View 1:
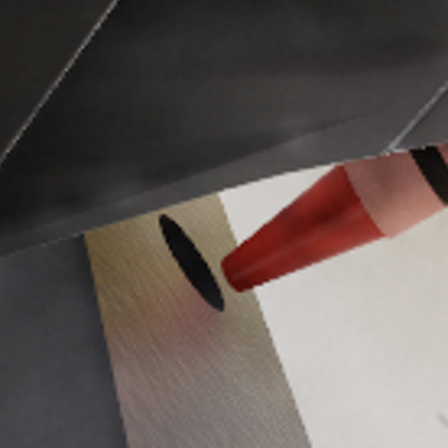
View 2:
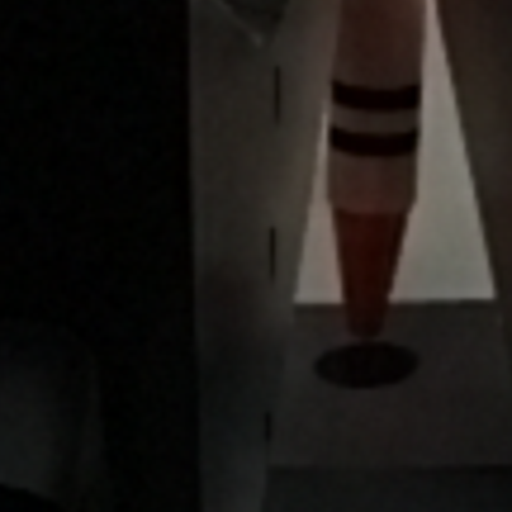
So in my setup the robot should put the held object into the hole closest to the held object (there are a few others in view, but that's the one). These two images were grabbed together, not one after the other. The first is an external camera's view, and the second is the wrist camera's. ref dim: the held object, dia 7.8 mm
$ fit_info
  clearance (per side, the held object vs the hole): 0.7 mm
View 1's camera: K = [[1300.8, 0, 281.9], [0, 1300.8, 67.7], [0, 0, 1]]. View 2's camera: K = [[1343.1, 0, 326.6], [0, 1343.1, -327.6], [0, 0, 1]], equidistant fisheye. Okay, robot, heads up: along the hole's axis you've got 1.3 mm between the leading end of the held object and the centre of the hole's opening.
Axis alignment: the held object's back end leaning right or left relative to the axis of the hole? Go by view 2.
right
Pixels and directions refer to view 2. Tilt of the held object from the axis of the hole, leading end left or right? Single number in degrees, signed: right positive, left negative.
-5
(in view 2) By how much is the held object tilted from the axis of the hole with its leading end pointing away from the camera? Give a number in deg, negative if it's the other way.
1
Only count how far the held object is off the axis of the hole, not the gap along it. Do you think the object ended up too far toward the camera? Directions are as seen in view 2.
No
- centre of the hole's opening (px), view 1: (192, 262)
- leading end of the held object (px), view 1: (229, 277)
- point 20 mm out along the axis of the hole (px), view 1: (400, 123)
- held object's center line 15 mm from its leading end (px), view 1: (385, 185)
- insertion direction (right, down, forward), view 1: [-0.83, 0.56, 0.08]
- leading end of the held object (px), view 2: (364, 333)
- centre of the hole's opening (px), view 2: (366, 364)
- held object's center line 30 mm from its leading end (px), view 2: (379, 13)
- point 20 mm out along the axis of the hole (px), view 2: (354, 152)
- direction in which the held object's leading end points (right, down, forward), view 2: [-0.04, 1.00, -0.03]
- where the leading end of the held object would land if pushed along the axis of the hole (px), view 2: (365, 345)
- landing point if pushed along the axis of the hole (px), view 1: (216, 286)
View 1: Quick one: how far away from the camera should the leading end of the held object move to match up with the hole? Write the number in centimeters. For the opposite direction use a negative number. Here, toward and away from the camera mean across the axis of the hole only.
-0.3
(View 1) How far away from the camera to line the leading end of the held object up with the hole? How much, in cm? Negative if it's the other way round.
-0.3
